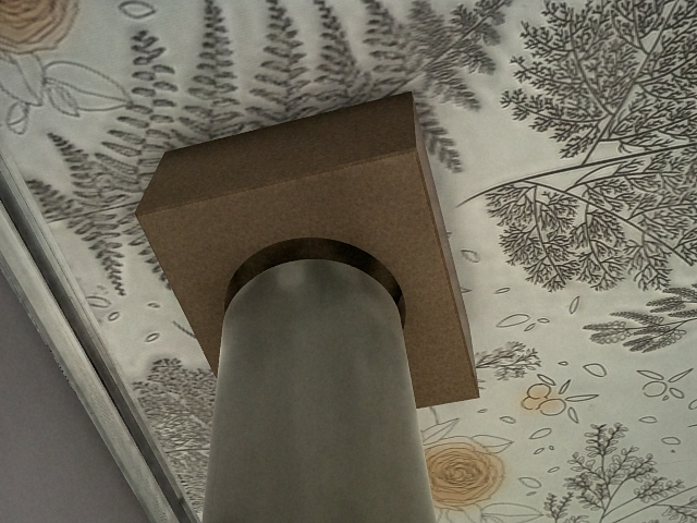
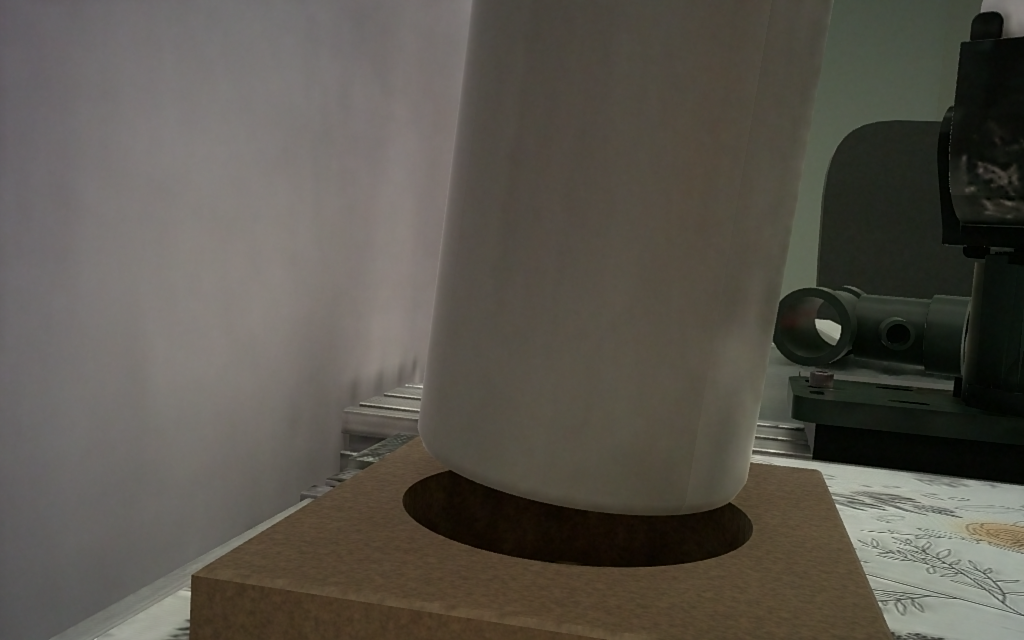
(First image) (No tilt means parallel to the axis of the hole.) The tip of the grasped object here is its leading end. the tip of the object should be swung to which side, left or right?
right

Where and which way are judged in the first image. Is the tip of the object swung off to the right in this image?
No.
